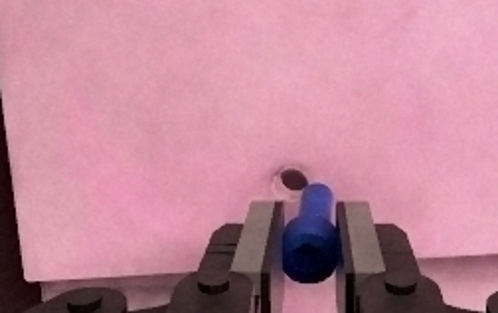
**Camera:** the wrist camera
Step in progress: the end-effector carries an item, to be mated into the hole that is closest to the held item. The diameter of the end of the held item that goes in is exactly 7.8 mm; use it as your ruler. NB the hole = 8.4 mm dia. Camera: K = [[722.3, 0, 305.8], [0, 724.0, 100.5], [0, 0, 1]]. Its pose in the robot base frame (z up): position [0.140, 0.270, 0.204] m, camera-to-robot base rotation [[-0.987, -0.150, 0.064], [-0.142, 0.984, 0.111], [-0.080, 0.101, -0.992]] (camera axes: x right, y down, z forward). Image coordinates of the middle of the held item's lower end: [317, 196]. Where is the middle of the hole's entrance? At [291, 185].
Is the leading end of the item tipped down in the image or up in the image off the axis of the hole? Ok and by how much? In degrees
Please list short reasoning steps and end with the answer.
Leading end at [317, 196]
20 mm back along its center line: [310, 241]
If it were straight, that would be at [311, 218]
The difference has a component of 23.6 px down in the image
At about 4.64 px/mm, that's 23.6 / 4.64 = 5.1 mm
Its tail end leans asin(5.1 / 20) = 15° that way, so its leading end points up in the image
=> 15° up

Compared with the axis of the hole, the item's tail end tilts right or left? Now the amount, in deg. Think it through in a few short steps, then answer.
Leading end at [317, 196]
20 mm back along its center line: [310, 241]
If it were straight, that would be at [311, 218]
The difference has a component of 1.0 px left
At about 4.73 px/mm, that's 1.0 / 4.73 = 0.2 mm
Its tail end leans asin(0.2 / 20) = 1° that way, so its leading end points right
=> 1° left

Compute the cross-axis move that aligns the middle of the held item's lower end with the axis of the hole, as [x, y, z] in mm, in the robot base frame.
[7.6, 1.9, 0.0]

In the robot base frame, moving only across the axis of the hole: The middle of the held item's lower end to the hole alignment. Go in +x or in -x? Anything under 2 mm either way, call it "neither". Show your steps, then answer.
Move right ≈ -7.8 mm, along [-0.99, -0.14, 0.00]
Move down in the image ≈ 0.8 mm, along [-0.14, 0.99, 0.00]
x: -7.8 × -0.99 + 0.8 × -0.14 = 7.6 mm
=> +x

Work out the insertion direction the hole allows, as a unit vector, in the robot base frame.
[0.00, 0.00, -1.00]

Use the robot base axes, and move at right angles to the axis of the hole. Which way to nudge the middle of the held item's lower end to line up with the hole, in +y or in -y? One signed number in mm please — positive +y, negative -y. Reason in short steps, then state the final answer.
Move right ≈ -7.8 mm, along [-0.99, -0.14, 0.00]
Move down in the image ≈ 0.8 mm, along [-0.14, 0.99, 0.00]
y: -7.8 × -0.14 + 0.8 × 0.99 = 1.9 mm
=> +1.9

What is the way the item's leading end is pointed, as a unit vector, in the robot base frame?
[0.03, -0.25, -0.97]
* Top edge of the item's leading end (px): [317, 182]
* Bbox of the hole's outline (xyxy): [275, 169, 307, 201]
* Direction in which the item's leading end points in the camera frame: [0.09, -0.35, 0.93]
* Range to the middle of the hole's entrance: 18.9 cm

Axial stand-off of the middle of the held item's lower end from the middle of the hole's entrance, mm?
Unclear from nearly end-on: roughly 10 to 30 mm. A side view would help.
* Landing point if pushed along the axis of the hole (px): [321, 183]
